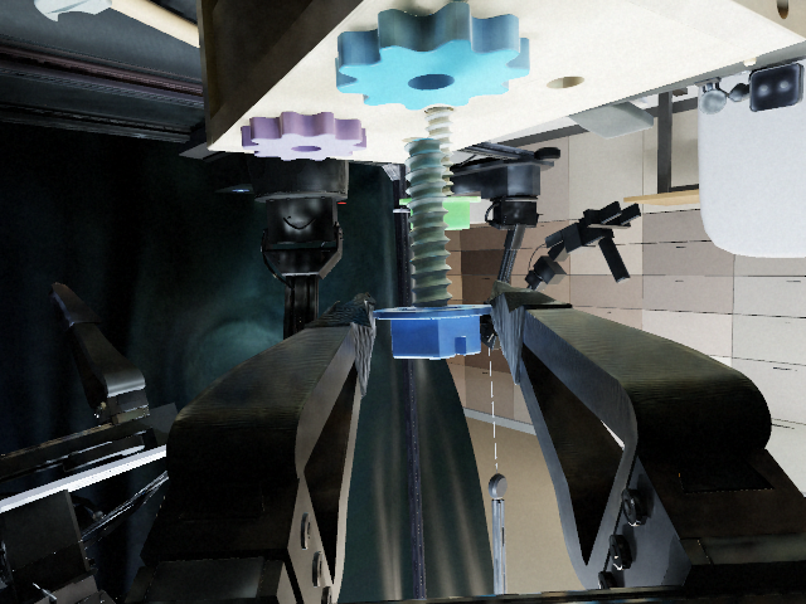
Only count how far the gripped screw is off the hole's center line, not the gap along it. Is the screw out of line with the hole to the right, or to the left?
left
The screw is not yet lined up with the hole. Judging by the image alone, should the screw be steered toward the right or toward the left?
Toward the right
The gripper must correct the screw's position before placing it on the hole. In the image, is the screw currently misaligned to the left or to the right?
To the left
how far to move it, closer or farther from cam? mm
farther, 2.0 mm
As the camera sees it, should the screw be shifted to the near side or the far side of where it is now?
the far side
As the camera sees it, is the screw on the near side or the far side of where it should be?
the near side
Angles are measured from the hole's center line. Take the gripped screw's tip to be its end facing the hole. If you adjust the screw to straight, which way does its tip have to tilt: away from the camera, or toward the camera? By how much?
Toward the camera, 4 degrees
